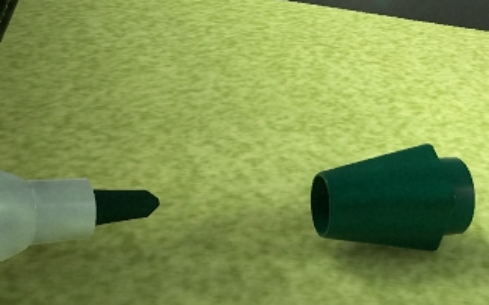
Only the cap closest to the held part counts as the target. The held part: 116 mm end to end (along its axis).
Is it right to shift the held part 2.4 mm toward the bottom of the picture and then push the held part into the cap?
Not yet. Tilt the held part's rear end 11° to the far side, pivoting on its leading end. Then make that move, and guide it straight in.
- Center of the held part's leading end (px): (157, 202)
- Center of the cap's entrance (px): (320, 205)
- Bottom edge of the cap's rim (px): (322, 235)
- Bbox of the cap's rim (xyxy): [311, 175, 329, 235]
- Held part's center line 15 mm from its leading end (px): (67, 209)
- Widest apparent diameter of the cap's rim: 60 px
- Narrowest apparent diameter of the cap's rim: 18 px
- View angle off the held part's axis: 70°
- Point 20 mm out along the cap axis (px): (210, 212)
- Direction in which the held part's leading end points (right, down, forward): [0.78, -0.04, 0.62]
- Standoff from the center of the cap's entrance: 28.5 mm
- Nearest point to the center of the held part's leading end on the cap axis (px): (160, 216)
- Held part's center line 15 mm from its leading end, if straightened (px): (64, 208)
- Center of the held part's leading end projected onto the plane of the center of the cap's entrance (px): (316, 192)
